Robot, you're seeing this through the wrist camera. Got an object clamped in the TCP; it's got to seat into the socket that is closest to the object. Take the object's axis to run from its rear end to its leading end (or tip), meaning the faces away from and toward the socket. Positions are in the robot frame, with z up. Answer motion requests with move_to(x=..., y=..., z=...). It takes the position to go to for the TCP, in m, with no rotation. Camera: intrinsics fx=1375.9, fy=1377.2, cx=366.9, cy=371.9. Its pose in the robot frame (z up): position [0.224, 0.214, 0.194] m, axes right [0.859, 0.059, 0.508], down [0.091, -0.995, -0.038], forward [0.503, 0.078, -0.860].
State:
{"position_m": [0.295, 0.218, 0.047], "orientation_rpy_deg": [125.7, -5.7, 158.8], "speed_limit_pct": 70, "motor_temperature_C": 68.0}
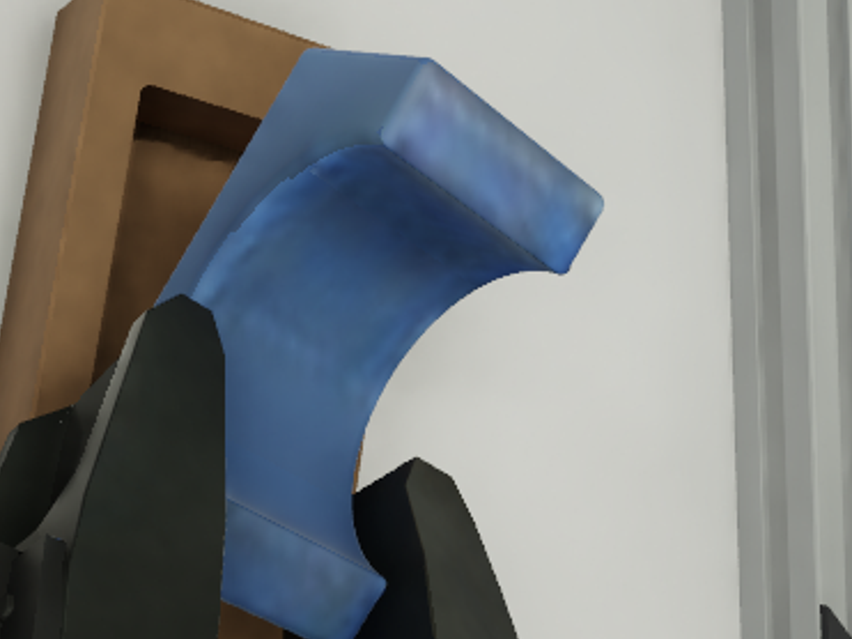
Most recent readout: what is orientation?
[125.7, -5.7, 158.8]
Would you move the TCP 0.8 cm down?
move_to(x=0.295, y=0.218, z=0.039)
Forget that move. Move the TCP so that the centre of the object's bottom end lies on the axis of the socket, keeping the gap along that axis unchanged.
move_to(x=0.295, y=0.217, z=0.047)
